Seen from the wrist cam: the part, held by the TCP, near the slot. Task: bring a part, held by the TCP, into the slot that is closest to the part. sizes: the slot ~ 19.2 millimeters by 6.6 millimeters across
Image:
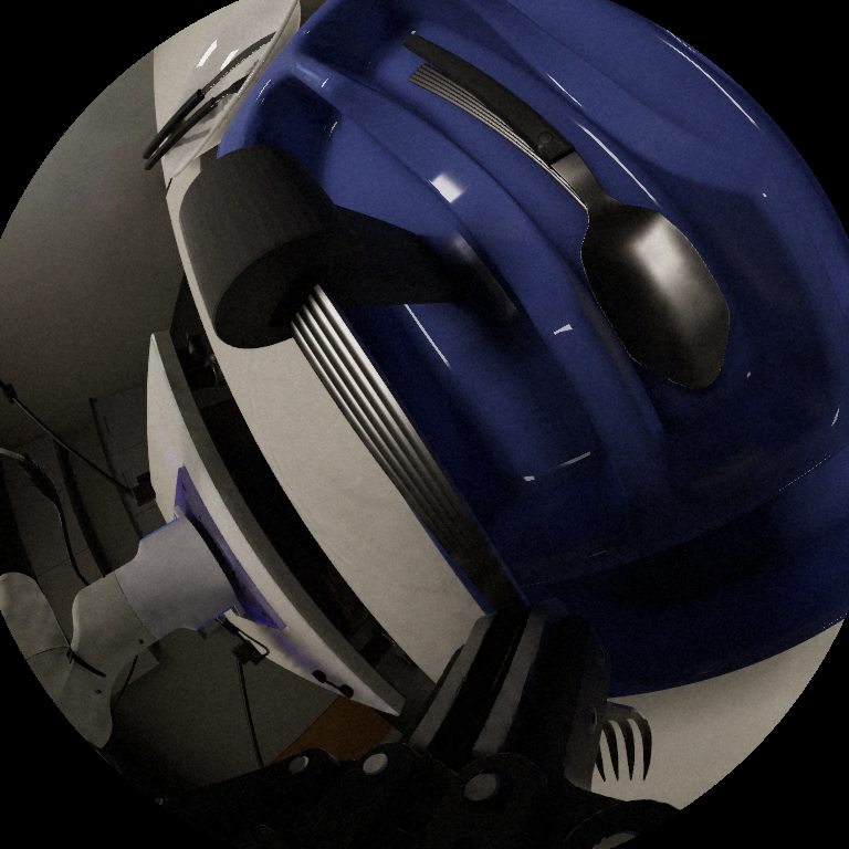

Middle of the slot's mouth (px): (294, 297)
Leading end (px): (300, 303)
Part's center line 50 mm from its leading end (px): (442, 509)
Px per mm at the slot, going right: 4.9
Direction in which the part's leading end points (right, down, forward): [-0.57, -0.82, -0.01]
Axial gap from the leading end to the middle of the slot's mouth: 0.17 cm
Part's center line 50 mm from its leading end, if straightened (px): (430, 517)
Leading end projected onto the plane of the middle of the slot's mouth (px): (297, 297)
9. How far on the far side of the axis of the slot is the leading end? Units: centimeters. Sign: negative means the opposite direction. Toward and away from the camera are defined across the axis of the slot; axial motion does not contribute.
0.07
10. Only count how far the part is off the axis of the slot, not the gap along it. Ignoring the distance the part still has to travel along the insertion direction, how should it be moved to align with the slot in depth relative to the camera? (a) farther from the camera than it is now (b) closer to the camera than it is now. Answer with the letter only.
b
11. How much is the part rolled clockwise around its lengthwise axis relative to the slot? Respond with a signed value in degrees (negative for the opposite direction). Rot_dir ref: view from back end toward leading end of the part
-0.4
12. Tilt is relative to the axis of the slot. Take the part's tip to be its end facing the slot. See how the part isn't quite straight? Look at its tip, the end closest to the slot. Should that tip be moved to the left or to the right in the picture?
Right
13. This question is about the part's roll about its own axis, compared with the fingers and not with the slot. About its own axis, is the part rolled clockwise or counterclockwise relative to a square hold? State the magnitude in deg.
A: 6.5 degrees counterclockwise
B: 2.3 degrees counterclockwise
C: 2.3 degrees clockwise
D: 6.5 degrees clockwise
A
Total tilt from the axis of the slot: 3.1 degrees
